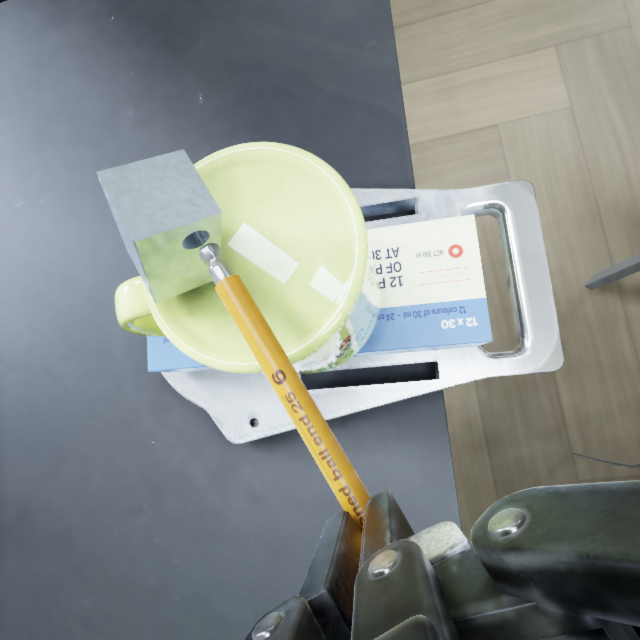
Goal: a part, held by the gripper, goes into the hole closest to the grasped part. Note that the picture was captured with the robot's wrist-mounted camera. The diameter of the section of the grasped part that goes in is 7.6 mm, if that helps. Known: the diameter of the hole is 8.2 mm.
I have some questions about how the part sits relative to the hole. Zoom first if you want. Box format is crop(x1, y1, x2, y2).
crop(120, 200, 270, 350)
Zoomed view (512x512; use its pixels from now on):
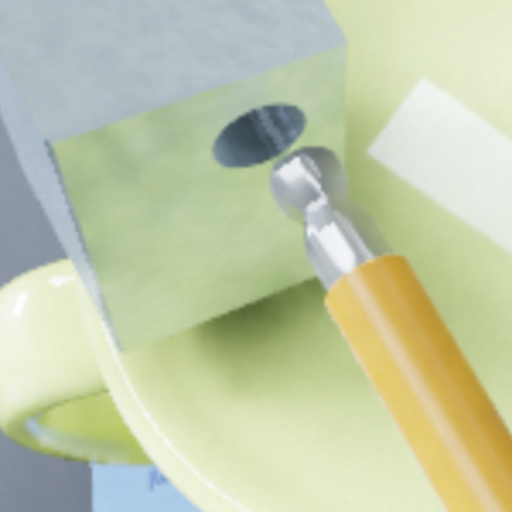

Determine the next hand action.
Swing the part's tail end 5° toward the camera, pivoting on its leading end. Shift the part 2 mm left. Then push it straight in.
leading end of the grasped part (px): (296,161)
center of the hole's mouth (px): (259,136)
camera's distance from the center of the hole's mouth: 11.8 cm
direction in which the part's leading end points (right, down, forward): [-0.52, -0.85, 0.13]
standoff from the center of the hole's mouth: 3 mm
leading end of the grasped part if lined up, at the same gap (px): (278,169)
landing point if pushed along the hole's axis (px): (277,129)
